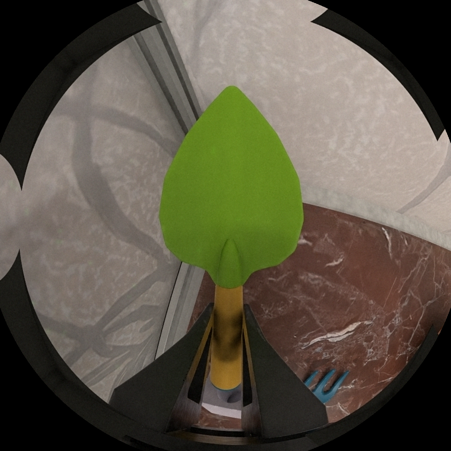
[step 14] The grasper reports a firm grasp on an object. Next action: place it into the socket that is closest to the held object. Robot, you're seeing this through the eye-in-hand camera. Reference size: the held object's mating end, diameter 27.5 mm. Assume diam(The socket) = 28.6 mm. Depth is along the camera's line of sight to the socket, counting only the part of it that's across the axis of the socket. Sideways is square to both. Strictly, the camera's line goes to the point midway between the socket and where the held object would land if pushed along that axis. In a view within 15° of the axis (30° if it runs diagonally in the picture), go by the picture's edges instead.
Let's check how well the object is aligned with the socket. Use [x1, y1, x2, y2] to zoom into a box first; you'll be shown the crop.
[130, 290, 280, 440]
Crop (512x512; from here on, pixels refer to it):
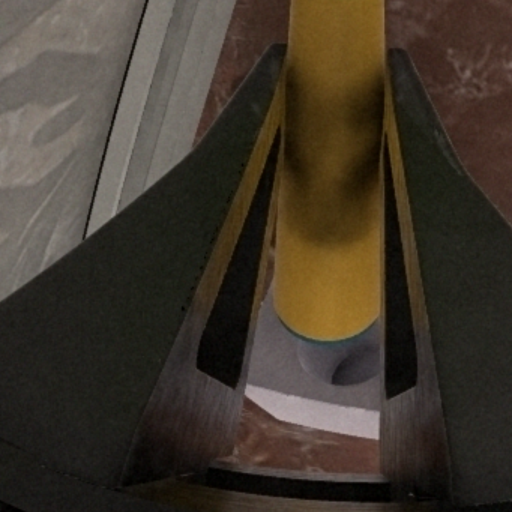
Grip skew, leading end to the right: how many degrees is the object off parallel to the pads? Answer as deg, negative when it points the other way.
1
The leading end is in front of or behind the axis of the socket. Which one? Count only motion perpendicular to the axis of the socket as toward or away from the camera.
behind
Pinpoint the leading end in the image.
(327, 306)
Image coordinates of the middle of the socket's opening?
(346, 344)
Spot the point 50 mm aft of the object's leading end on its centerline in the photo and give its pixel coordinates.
(331, 197)
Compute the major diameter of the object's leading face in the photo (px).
103 px
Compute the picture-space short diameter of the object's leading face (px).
77 px
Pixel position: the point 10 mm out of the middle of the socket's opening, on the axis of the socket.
(338, 332)
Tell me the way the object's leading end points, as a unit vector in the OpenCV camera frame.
[-0.01, 0.99, 0.13]
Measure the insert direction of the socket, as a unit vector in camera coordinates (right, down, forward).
[0.25, 0.95, 0.17]
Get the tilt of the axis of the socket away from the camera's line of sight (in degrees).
26°
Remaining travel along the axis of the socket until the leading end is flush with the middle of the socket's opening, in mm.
21.5 mm
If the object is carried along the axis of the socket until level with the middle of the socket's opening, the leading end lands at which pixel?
(346, 334)
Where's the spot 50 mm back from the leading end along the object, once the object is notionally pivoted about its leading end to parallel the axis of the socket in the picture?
(267, 208)
